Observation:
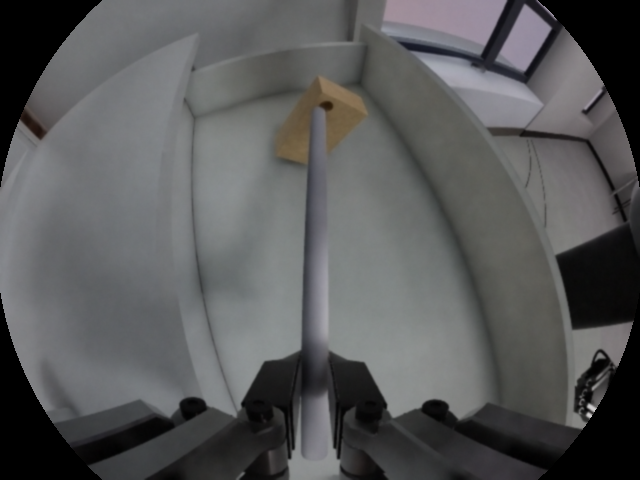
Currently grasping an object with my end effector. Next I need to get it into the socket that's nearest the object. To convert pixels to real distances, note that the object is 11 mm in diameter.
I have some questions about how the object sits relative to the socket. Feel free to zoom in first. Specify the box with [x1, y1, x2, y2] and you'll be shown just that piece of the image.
[260, 60, 360, 160]
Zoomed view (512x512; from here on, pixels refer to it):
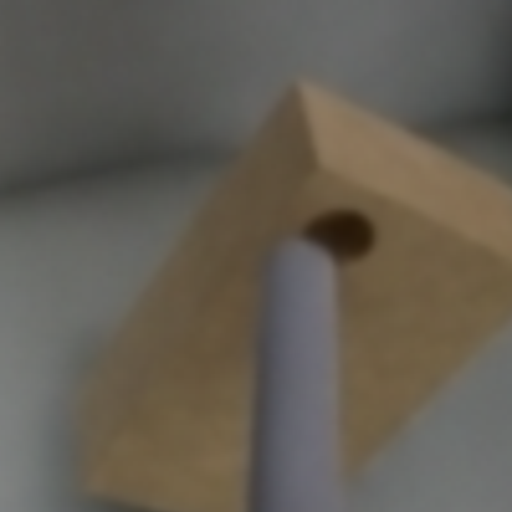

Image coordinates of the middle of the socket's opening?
(338, 238)

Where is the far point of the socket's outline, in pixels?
(343, 265)

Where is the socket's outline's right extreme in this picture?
(375, 231)

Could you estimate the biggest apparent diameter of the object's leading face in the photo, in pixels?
70

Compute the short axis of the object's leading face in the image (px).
56

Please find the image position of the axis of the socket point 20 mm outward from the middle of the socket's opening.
(356, 313)

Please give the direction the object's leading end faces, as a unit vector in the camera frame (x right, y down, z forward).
[0.00, -0.90, 0.44]

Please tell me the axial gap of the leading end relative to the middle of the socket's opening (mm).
11.2

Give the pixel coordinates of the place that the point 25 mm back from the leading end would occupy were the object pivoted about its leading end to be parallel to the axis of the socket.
(318, 367)

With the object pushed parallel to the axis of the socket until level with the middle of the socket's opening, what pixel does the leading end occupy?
(289, 222)

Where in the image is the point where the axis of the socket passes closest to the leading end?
(348, 279)

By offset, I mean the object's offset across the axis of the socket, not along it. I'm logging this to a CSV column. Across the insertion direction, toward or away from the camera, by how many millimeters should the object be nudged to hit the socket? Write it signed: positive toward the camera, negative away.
-5.5

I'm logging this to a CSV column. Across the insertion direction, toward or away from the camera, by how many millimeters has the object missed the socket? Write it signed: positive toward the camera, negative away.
5.5

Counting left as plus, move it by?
-7.2 mm

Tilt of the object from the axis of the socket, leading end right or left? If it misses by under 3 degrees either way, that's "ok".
right

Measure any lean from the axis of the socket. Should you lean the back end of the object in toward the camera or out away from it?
away

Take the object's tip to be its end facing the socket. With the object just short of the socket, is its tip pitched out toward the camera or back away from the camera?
Back away from the camera

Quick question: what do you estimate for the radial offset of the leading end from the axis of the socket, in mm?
9.0
